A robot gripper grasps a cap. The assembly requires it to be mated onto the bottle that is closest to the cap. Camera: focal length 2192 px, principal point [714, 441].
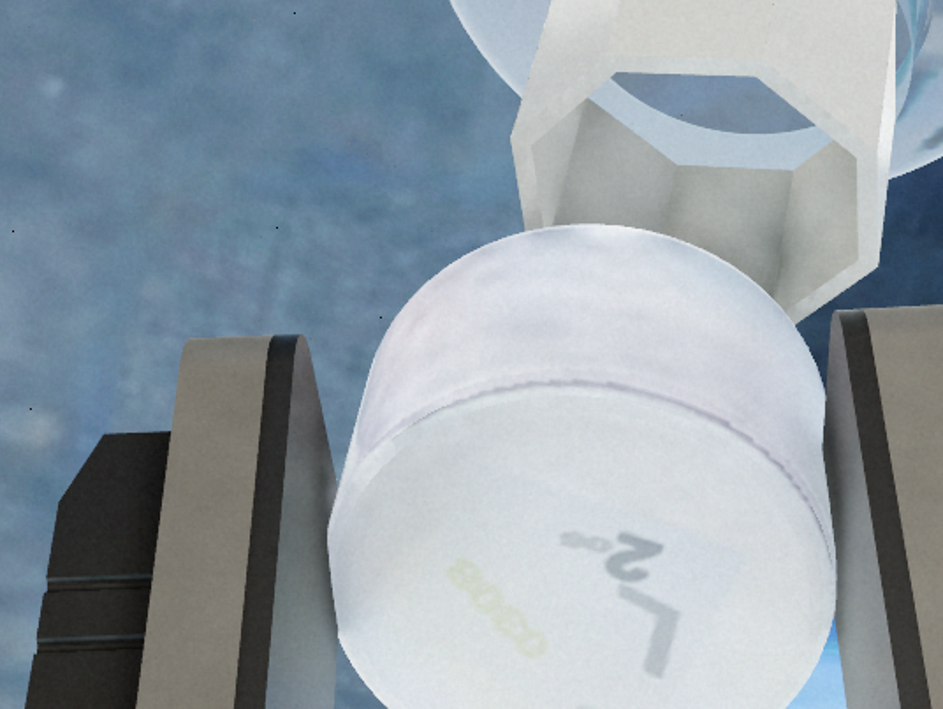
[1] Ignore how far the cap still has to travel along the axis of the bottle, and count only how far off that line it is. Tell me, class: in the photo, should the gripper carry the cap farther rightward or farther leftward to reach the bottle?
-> It should carry it farther rightward.
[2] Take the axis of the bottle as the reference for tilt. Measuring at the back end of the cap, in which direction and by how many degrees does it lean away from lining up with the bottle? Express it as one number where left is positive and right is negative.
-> -3.8°
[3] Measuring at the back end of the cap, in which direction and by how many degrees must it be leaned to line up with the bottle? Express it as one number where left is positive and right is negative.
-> +3.8°
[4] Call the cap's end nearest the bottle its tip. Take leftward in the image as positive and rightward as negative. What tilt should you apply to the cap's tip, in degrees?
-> -3.8°
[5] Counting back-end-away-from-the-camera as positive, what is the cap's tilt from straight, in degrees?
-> -13.8 degrees
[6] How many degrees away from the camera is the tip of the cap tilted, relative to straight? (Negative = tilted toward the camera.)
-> 13.8°
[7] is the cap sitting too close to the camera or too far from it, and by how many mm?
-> too far from the camera, 13.0 mm
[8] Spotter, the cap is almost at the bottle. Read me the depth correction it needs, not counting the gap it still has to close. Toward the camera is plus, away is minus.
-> +13.0 mm
